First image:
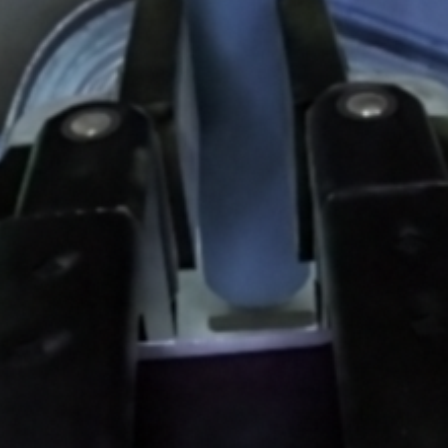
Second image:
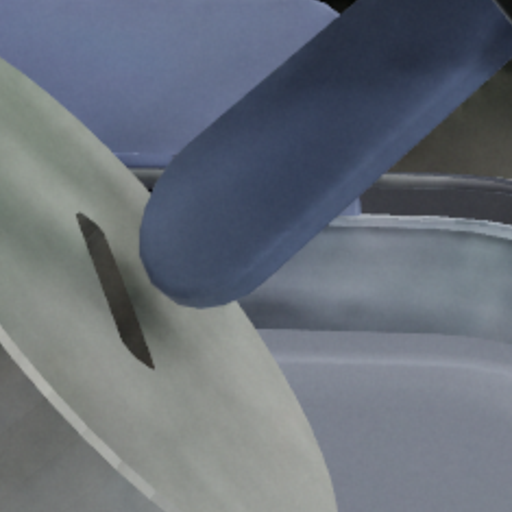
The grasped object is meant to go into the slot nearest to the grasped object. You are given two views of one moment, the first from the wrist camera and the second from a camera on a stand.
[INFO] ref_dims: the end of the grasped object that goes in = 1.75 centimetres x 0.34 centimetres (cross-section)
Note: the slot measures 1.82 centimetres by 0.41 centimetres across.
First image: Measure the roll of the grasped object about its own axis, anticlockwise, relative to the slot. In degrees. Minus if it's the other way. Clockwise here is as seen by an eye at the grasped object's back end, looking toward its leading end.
-1
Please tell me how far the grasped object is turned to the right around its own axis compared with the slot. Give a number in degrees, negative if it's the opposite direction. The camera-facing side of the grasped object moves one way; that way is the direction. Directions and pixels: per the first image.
-1
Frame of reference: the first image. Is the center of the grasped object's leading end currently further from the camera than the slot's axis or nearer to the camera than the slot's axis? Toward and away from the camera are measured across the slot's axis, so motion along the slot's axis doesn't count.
Further
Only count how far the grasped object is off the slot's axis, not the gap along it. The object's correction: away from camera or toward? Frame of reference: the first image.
Toward the camera.
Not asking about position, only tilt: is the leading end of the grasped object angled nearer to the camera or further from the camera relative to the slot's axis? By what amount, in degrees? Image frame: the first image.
1° nearer
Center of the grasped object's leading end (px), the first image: x=260, y=303
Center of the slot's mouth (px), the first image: x=261, y=321
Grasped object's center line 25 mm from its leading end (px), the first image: x=248, y=180
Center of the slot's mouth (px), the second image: x=114, y=287
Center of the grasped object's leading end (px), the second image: x=151, y=276
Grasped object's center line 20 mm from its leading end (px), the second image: x=340, y=117
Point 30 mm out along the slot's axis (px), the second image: x=402, y=55
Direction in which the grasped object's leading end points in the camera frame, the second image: [-0.76, 0.64, 0.08]
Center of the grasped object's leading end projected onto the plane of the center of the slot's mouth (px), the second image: x=126, y=296
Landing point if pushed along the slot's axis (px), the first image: x=260, y=314
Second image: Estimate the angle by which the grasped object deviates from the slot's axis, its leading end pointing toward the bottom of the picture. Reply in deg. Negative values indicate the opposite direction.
1
